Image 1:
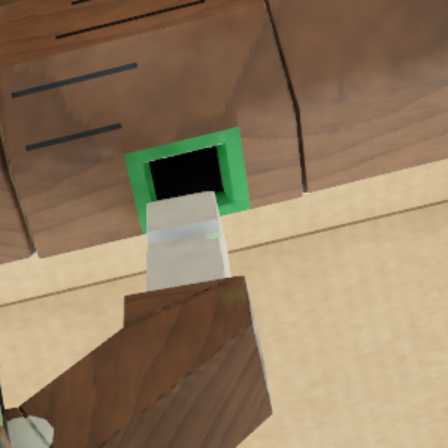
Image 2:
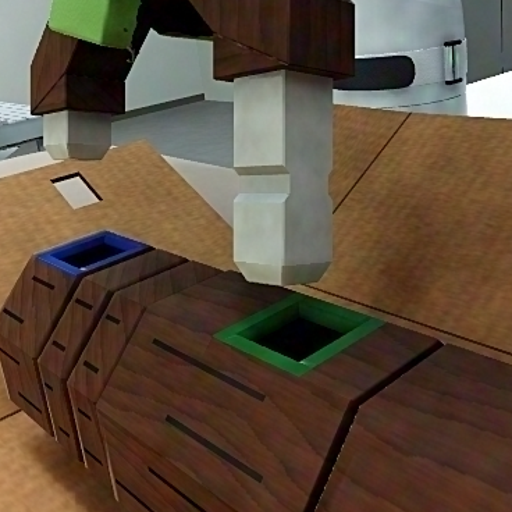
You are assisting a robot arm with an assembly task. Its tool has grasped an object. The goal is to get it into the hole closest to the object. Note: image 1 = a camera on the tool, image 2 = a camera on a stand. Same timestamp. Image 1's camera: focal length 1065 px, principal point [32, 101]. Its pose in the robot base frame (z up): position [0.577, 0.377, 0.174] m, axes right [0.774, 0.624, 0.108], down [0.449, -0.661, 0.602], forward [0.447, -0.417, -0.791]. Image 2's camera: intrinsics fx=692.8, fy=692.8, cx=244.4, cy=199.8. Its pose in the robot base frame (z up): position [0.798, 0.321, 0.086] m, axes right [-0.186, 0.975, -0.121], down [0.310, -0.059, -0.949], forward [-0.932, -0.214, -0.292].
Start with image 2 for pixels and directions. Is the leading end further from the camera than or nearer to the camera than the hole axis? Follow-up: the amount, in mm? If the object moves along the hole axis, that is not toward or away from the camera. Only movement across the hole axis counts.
Further, 1.7 mm
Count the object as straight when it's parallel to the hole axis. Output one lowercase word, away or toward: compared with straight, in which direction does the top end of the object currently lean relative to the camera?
away
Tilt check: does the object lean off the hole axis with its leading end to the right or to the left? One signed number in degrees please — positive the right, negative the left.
-7
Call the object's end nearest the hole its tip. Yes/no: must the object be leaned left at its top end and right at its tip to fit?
yes
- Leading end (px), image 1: [186, 216]
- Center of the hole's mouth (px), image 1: [189, 182]
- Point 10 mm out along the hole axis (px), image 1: [201, 220]
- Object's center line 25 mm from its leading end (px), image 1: [192, 295]
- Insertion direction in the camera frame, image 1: [-0.11, -0.60, 0.79]
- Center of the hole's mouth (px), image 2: [298, 329]
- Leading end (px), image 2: [282, 282]
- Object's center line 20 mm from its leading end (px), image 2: [283, 162]
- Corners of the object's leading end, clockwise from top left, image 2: [240, 281], [282, 277], [325, 282], [282, 287]
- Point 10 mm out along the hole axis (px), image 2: [292, 274]
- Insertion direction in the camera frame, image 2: [0.12, 0.95, 0.29]
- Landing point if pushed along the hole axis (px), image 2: [287, 325]
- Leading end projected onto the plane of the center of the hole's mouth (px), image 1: [176, 186]
